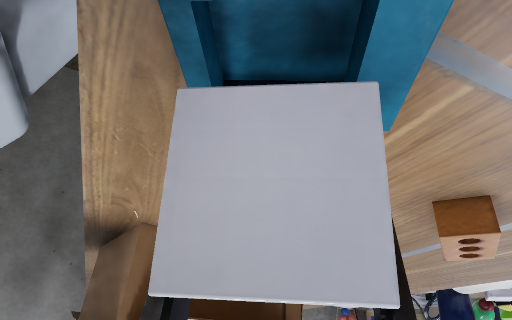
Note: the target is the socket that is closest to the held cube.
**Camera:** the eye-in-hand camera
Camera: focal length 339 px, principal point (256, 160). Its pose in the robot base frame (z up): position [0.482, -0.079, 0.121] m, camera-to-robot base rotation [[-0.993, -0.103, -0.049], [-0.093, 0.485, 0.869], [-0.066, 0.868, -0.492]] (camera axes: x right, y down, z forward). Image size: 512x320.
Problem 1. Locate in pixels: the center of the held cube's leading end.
(280, 128)
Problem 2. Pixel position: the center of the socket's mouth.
(282, 68)
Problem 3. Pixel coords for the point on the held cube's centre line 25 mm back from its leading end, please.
(278, 186)
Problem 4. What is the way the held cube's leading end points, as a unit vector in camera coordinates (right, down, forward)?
[0.04, -0.94, 0.35]
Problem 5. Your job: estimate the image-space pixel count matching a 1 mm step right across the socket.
2.2
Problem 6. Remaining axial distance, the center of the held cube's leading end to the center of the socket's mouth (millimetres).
33.3 mm
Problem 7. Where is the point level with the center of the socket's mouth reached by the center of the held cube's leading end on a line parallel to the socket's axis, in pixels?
(282, 68)
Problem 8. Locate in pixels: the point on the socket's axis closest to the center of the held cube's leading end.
(279, 128)
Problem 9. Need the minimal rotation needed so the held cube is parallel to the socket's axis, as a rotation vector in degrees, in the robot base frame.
[9, 2, 0]
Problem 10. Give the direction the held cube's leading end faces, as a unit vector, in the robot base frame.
[0.04, -0.15, -0.99]
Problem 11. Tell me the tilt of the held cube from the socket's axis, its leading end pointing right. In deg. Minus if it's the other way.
-0.9
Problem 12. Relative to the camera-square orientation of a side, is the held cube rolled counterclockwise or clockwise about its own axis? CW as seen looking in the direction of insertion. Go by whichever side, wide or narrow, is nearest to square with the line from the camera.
Counterclockwise
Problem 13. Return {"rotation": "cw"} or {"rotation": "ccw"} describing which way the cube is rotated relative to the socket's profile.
{"rotation": "ccw"}
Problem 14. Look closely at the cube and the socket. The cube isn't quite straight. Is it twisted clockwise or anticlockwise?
anticlockwise
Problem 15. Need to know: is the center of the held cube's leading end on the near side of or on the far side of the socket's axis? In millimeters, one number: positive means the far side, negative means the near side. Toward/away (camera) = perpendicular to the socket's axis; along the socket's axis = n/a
-0.1
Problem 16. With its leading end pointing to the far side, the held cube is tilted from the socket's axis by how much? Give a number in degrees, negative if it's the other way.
-8.9
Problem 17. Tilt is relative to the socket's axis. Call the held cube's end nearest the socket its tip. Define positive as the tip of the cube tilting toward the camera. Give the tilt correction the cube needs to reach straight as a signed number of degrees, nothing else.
-8.9
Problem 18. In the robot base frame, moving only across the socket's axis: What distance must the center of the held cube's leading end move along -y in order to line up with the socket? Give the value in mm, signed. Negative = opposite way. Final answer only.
-0.1
